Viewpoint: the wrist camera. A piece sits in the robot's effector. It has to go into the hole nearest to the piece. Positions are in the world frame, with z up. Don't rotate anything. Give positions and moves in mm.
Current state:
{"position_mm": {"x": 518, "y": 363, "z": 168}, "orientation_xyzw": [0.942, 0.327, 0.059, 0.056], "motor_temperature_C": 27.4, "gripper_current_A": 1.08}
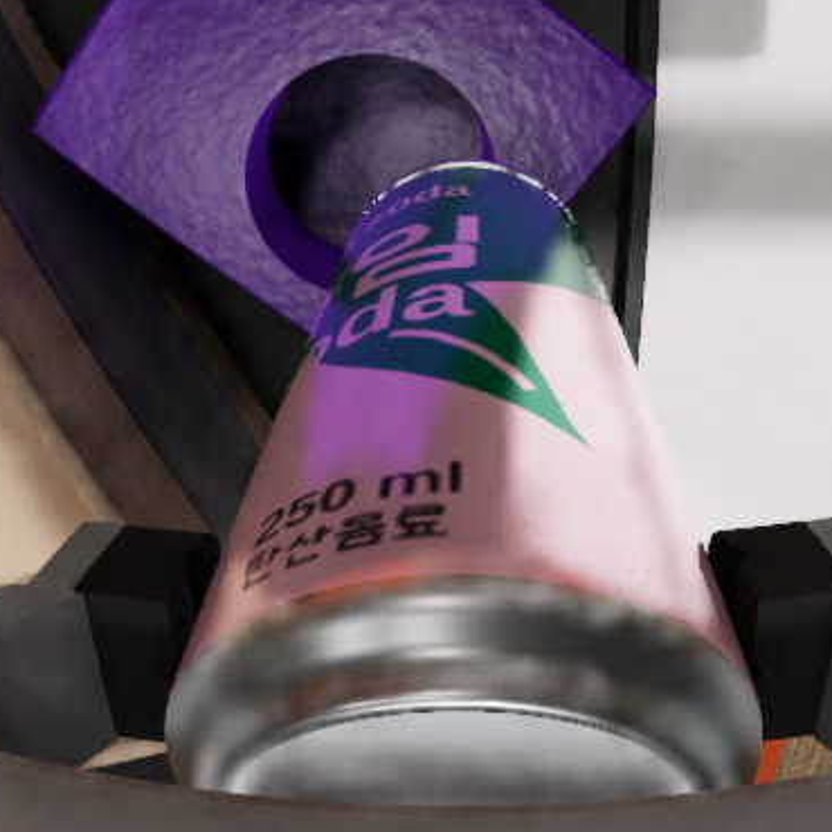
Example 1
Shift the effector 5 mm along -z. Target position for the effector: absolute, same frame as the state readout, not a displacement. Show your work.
Now at {"x": 518, "y": 363, "z": 168}
Move by {"x": 0, "y": 0, "z": -5}
x: 518 + 0 = 518
y: 363 + 0 = 363
z: 168 - 5 = 163
Answer: {"x": 518, "y": 363, "z": 163}
